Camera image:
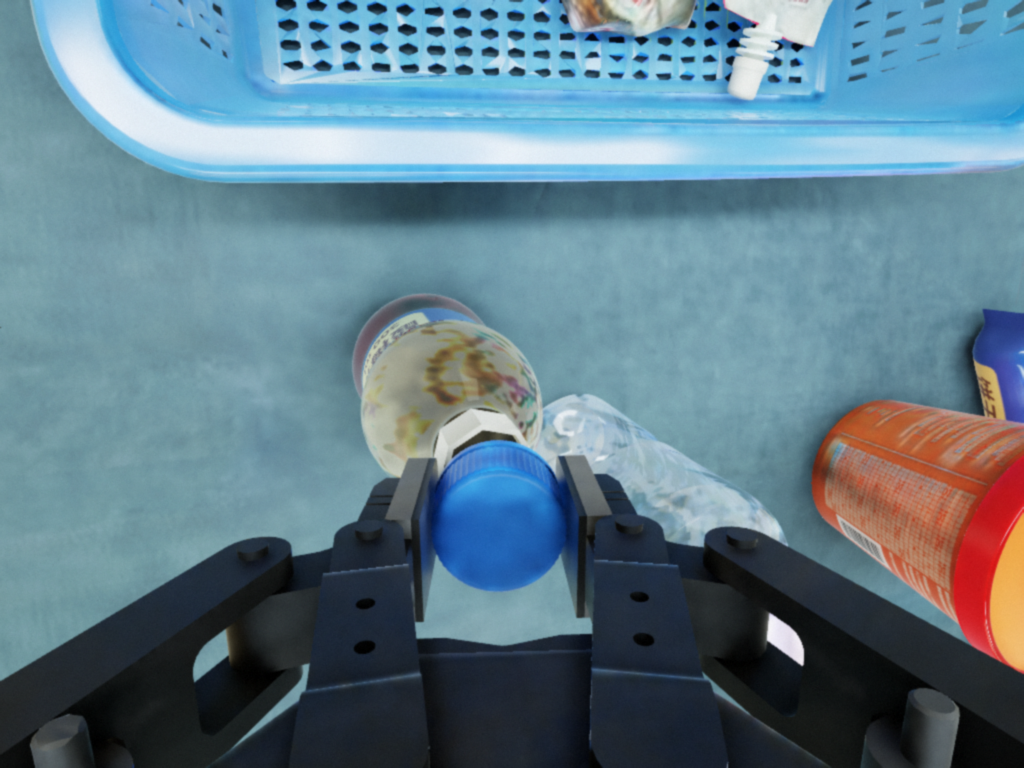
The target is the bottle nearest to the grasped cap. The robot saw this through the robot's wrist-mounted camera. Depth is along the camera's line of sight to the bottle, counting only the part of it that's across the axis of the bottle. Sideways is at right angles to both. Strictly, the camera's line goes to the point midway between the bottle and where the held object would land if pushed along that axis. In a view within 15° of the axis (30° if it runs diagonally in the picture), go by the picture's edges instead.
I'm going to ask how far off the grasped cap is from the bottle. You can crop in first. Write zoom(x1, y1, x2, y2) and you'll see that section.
zoom(360, 380, 600, 620)
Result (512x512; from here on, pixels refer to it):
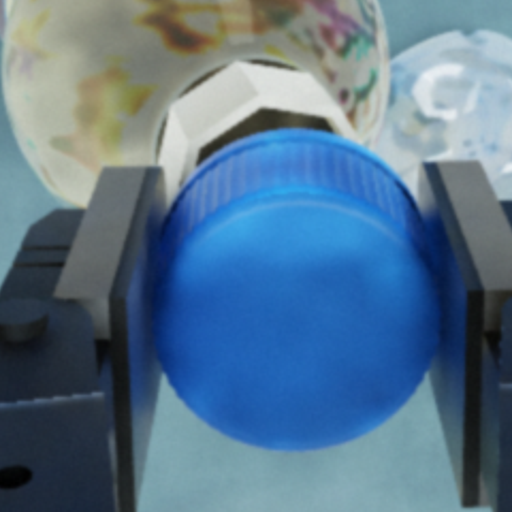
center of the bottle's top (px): (276, 195)
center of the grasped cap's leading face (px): (293, 255)
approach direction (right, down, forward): [-0.25, -0.23, 0.94]
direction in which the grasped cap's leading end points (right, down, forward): [-0.05, -0.23, 0.97]
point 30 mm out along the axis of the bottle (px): (344, 307)
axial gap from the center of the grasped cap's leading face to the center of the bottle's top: 5.6 mm
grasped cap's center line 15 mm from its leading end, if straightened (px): (326, 312)
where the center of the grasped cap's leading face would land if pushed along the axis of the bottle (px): (282, 236)
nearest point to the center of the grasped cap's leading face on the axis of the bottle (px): (287, 213)

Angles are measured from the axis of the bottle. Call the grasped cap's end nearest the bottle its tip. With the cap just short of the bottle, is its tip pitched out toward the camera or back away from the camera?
Back away from the camera

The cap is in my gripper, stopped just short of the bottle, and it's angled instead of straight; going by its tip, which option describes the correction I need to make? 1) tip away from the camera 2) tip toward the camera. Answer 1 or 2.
2

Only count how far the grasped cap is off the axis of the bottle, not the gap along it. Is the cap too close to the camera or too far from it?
Too far

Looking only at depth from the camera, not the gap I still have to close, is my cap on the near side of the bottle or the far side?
It's on the far side.

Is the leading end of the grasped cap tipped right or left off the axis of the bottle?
right
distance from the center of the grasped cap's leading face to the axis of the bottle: 5.2 mm
